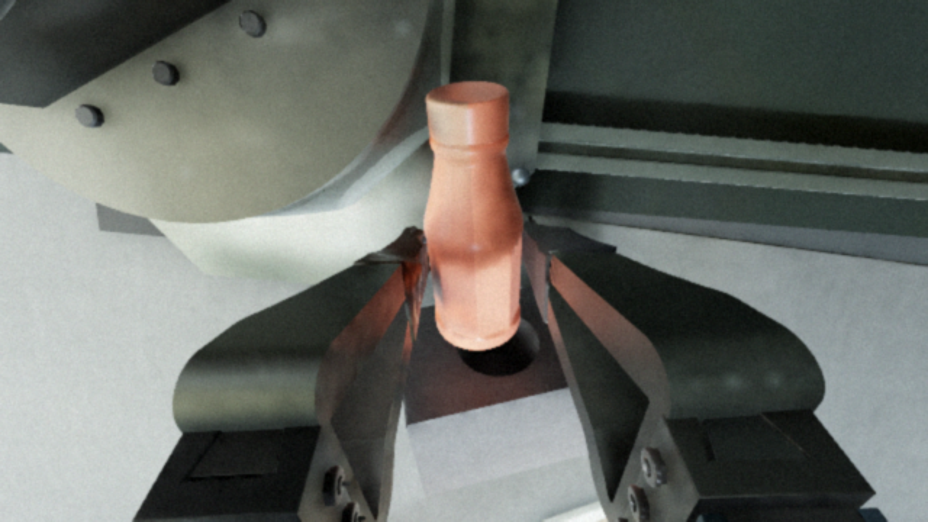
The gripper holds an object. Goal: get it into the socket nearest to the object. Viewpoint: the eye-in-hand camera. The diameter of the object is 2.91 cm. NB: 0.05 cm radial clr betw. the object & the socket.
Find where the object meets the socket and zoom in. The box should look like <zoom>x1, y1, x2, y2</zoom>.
<zoom>190, 60, 650, 520</zoom>
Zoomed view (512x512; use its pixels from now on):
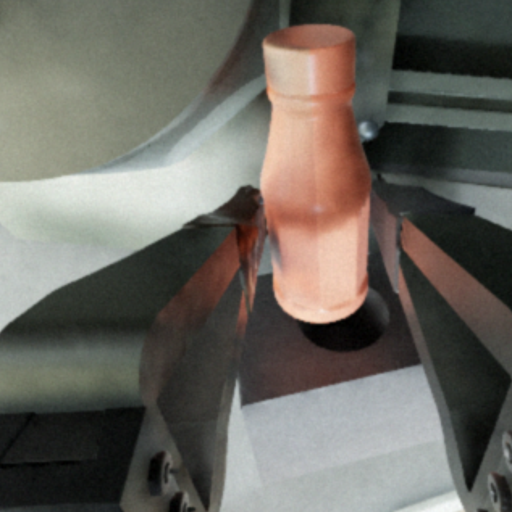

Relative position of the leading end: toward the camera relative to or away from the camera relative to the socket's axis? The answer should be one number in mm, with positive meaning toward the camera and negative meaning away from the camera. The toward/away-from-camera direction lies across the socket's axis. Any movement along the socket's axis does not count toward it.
0
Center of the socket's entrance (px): x=342, y=313
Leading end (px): x=320, y=288
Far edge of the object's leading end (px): x=320, y=257
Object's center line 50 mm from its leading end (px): x=313, y=146
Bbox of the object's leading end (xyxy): [274, 257, 367, 325]
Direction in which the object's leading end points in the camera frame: [0.06, 0.78, 0.62]
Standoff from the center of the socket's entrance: 11 mm
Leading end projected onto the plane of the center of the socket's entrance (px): x=322, y=312
